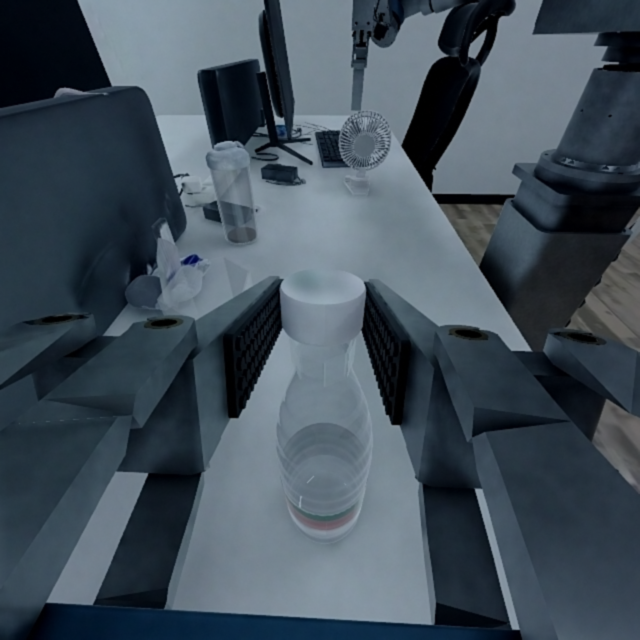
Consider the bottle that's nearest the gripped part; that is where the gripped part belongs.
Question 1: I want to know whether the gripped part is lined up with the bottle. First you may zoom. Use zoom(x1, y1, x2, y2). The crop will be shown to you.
zoom(240, 260, 370, 390)
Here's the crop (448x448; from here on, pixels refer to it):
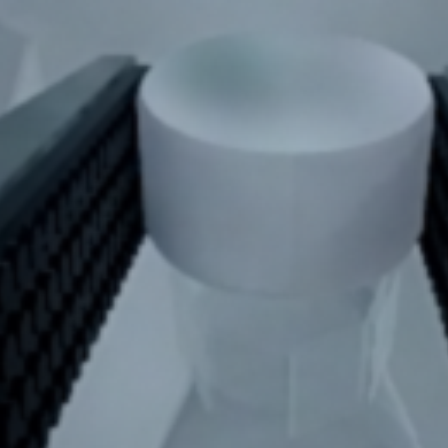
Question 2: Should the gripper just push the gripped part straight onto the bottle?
No. Tilt the gripped part's rear end 11° toward the camera, pivoting on its leading end. Shift the gripped part 3.0 mm toward the camera. Then guide it straight on.
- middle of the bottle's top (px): (284, 267)
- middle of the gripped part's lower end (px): (283, 224)
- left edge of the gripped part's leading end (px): (146, 222)
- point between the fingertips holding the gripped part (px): (286, 149)
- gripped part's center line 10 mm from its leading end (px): (284, 151)
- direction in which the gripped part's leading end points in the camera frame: [-0.02, 0.86, 0.52]
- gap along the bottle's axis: 4.4 mm
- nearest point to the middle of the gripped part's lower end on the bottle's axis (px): (284, 241)
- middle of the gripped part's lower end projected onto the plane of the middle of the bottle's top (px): (283, 250)
